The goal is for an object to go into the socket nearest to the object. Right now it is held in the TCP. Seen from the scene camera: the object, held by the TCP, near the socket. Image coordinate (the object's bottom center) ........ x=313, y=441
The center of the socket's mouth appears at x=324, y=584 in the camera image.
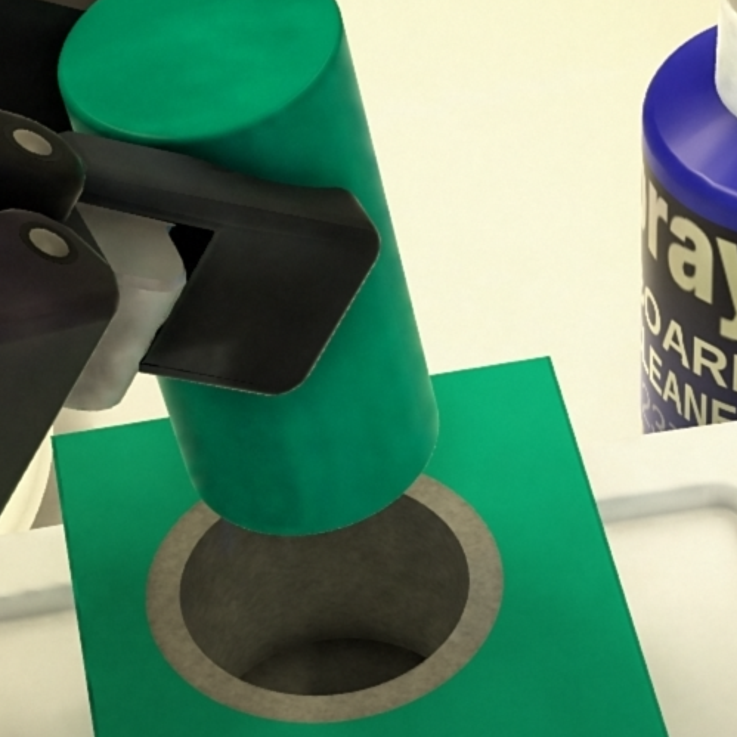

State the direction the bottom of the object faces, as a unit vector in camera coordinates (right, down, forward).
[0.14, 0.67, 0.72]
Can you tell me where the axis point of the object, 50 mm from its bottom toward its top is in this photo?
x=219, y=115
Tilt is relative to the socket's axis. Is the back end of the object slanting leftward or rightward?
It slants leftward.
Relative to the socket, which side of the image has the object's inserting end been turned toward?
Right
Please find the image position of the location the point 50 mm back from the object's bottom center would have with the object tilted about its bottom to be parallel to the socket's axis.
x=280, y=102
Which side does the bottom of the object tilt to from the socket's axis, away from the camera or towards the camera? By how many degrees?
away, 1°
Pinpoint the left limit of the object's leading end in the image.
x=187, y=465
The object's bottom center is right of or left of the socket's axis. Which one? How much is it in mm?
right, 0.4 mm
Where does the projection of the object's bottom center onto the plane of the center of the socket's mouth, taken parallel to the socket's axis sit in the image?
x=327, y=581
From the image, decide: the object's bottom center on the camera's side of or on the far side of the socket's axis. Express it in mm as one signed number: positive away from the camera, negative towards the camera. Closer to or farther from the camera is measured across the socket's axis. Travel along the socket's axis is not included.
0.5
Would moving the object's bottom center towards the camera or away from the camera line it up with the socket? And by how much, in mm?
towards, 0.5 mm
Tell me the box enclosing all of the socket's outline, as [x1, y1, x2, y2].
[180, 479, 469, 695]
